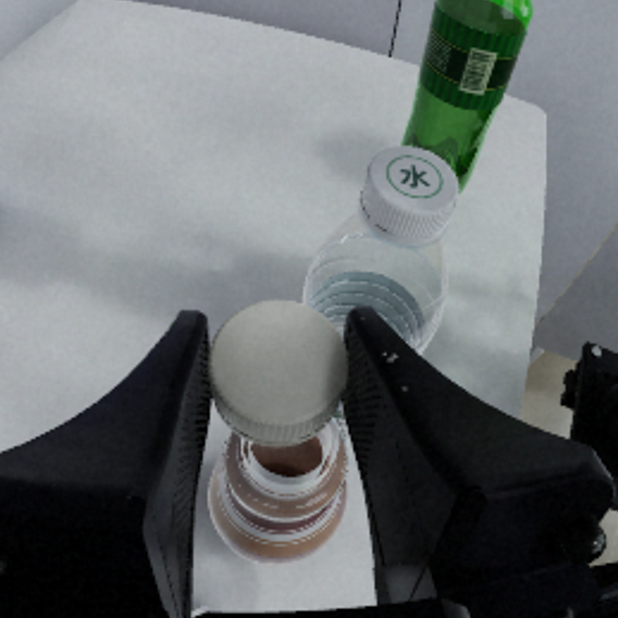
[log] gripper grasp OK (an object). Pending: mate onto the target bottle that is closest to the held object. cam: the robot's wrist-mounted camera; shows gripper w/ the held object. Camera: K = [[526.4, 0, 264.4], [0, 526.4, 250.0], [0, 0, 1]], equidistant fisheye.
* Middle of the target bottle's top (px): (290, 437)
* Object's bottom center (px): (276, 384)
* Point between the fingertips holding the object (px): (276, 338)
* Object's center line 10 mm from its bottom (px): (277, 368)
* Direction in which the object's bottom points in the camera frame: [-0.01, 0.59, 0.81]
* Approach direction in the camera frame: [-0.01, 0.59, 0.81]
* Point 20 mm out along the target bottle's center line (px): (295, 412)
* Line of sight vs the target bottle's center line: 16°
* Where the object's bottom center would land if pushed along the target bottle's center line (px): (275, 399)
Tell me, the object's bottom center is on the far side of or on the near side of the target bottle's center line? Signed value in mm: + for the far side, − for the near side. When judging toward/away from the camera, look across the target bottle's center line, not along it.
9.6
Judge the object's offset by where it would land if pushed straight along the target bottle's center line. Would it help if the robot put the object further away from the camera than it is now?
No
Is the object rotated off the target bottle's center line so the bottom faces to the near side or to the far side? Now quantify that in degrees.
0°
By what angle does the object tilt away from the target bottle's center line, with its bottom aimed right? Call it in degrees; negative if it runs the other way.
0
